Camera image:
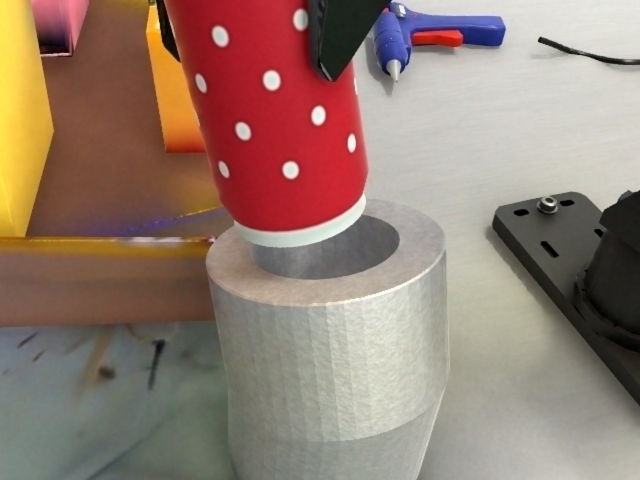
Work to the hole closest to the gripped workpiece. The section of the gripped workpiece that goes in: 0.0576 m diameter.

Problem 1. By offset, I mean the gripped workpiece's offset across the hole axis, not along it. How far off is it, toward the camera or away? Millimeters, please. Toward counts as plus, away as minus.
-2.8 mm

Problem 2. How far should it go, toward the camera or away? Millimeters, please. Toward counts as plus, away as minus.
+2.8 mm

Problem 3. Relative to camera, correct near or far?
Near

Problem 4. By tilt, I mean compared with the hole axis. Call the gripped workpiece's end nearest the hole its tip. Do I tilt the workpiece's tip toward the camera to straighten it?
Yes.

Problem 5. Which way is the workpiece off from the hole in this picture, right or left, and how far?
Left, 8.2 mm

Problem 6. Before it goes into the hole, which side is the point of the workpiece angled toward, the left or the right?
It's angled toward the right.
